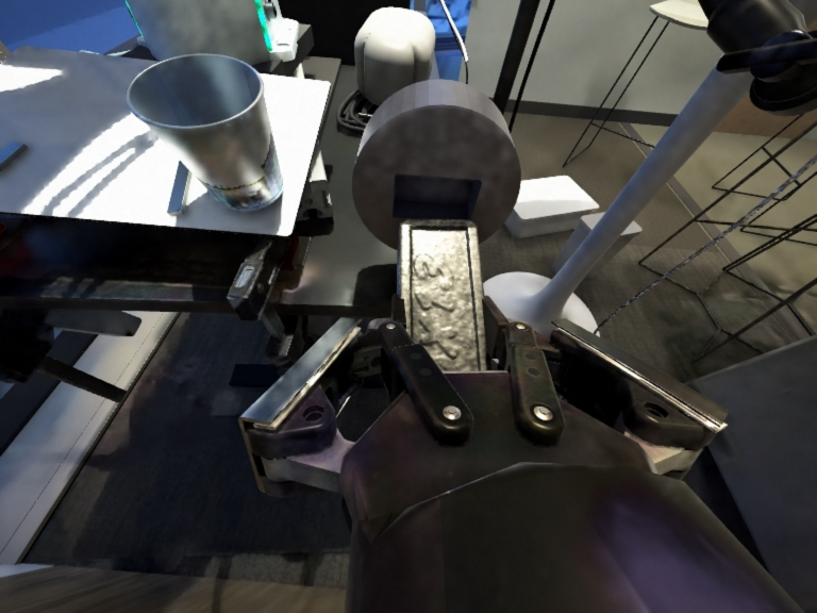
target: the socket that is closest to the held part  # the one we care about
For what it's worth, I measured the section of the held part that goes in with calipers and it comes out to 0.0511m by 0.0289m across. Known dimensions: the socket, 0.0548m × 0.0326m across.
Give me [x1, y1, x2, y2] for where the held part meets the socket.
[270, 50, 620, 400]
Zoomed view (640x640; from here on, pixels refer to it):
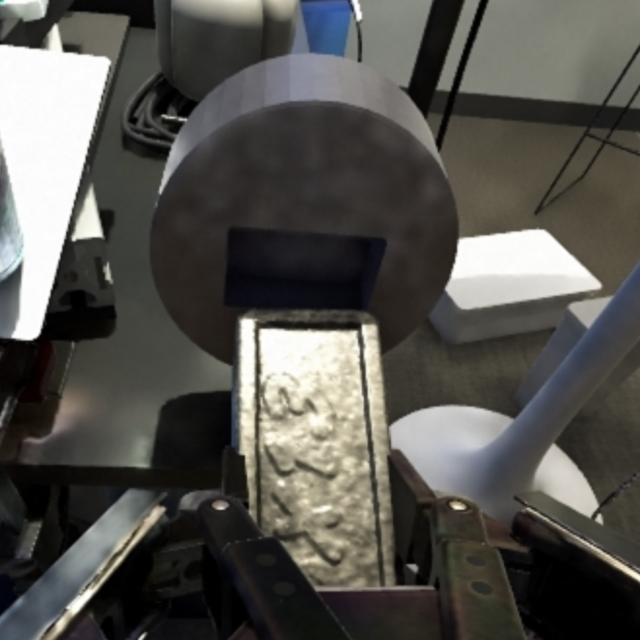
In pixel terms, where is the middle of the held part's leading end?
(301, 328)
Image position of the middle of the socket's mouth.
(300, 274)
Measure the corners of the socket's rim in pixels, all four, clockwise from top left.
(224, 224), (389, 238), (364, 317), (222, 306)
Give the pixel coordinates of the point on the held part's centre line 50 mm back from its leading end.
(307, 453)
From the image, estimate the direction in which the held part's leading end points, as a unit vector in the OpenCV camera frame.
[-0.01, -0.95, 0.30]
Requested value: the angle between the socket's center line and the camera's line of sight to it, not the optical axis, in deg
35.4°
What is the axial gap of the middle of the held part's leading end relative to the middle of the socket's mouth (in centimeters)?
0.8 cm
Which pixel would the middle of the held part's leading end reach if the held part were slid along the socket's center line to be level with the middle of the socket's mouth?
(301, 313)
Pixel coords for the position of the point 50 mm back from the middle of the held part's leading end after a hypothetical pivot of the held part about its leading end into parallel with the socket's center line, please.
(304, 433)
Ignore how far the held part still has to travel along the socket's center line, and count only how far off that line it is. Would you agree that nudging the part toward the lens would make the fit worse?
No
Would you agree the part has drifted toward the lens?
No
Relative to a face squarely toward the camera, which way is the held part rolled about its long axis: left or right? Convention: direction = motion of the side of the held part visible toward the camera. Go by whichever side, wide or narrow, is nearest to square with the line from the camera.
right
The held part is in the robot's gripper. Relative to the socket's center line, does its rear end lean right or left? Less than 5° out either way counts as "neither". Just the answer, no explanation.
neither
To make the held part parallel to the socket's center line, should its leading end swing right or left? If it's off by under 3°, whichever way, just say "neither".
neither
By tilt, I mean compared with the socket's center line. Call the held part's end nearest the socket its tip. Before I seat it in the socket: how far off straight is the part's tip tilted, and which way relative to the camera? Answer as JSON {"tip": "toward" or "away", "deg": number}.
{"tip": "toward", "deg": 16.2}
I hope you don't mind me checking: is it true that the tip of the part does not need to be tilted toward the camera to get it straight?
Yes
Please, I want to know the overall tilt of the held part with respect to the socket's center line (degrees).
16.2°
